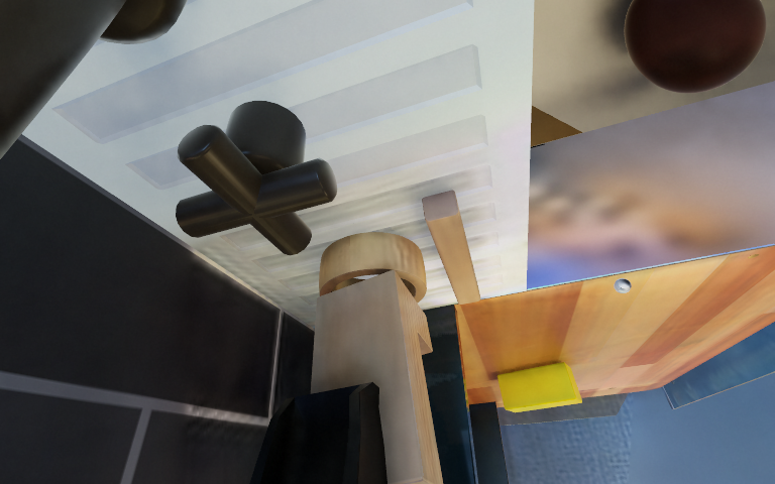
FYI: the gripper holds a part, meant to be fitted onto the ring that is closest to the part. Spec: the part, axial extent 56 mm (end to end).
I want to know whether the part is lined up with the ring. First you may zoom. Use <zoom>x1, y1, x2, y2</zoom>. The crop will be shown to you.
<zoom>170, 134, 520, 484</zoom>
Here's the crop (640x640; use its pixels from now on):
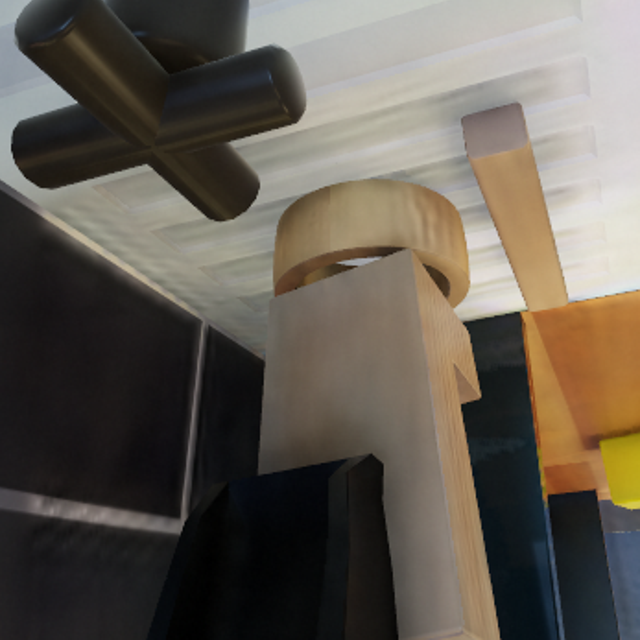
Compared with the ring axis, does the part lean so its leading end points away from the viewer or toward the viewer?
Away
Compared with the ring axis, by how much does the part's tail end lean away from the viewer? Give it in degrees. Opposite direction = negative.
-12
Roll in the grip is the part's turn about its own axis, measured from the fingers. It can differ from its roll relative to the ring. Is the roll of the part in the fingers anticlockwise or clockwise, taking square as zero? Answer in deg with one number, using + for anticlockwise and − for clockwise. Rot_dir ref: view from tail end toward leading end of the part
0
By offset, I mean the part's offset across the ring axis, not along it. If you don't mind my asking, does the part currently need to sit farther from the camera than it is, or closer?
farther
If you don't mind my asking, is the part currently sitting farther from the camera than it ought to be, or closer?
closer
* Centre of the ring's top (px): (373,293)
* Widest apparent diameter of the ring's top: 198 px
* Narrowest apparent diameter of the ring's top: 86 px
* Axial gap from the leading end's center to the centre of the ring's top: 7.2 mm
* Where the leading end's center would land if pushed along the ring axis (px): (372,281)
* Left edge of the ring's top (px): (273,298)
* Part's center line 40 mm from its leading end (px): (390,541)
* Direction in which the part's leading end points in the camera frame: [-0.09, -0.69, 0.72]
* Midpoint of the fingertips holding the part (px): (315,492)
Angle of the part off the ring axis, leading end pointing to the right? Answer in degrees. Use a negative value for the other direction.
-1
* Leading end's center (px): (373,315)
